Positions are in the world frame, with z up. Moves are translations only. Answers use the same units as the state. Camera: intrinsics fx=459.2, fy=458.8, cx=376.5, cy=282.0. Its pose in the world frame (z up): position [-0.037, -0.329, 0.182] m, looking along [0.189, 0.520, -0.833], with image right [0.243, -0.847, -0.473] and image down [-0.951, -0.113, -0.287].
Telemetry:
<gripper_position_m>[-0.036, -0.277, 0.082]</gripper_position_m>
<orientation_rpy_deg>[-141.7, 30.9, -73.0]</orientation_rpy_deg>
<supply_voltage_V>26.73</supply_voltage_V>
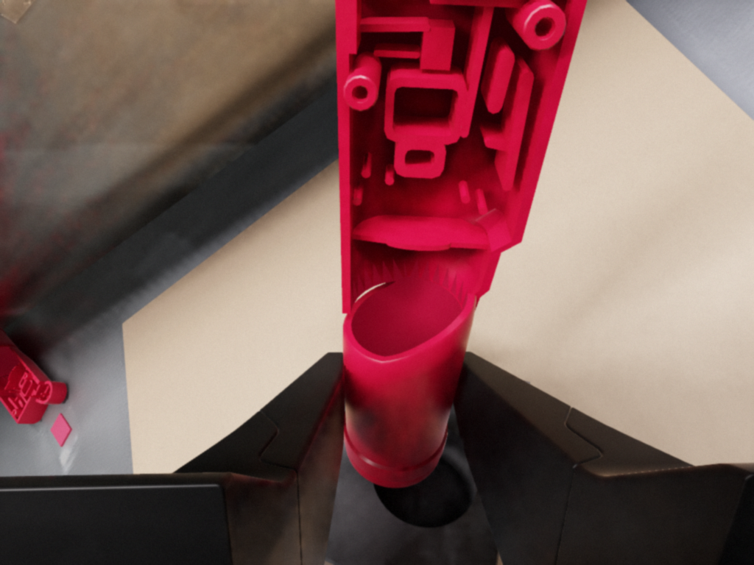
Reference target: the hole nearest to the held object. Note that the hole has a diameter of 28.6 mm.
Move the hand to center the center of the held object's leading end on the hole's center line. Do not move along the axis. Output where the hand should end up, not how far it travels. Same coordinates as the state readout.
[-0.038, -0.287, 0.080]
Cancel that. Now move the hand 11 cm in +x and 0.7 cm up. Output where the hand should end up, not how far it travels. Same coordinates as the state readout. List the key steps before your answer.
Now at [-0.036, -0.277, 0.082]
Move by [0.110, 0.000, 0.007]
x: -0.036 + 0.110 = 0.074
y: -0.277 + 0.000 = -0.277
z: 0.082 + 0.007 = 0.089
So: [0.074, -0.277, 0.089]
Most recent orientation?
[-141.7, 30.9, -73.0]
